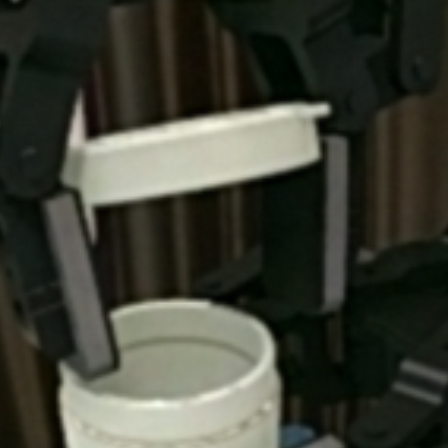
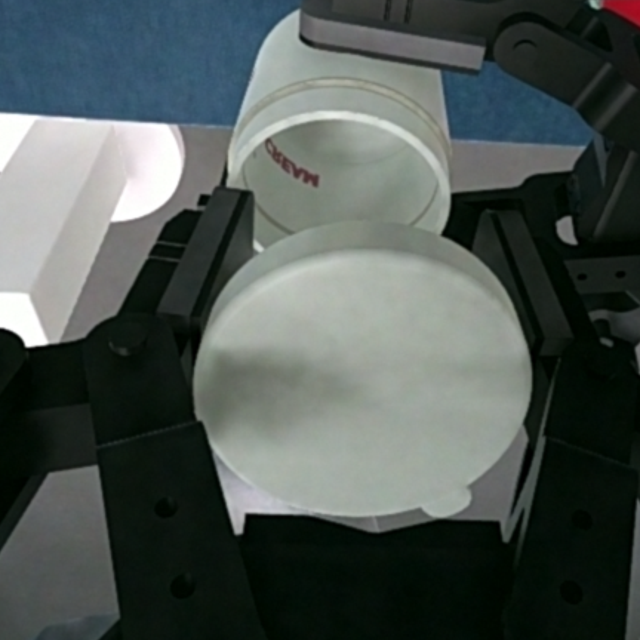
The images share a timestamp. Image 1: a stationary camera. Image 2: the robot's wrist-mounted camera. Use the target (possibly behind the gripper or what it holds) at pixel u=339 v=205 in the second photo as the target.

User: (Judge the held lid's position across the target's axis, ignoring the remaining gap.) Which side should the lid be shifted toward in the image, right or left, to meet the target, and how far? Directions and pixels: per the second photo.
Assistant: Left, 6 mm
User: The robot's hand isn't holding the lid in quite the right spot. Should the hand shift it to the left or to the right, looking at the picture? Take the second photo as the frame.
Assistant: It should shift it to the left.
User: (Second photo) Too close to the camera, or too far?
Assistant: Too far.
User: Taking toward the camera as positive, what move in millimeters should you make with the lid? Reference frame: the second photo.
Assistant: 3 mm
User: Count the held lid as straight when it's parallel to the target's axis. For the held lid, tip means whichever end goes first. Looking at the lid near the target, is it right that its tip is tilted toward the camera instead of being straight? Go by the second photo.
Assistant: No
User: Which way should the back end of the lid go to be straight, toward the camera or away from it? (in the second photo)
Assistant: Away from the camera, by 15°.
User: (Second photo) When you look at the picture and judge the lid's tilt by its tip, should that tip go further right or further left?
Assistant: The tip should go further right.
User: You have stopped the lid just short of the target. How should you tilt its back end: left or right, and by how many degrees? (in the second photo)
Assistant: Left, 2°
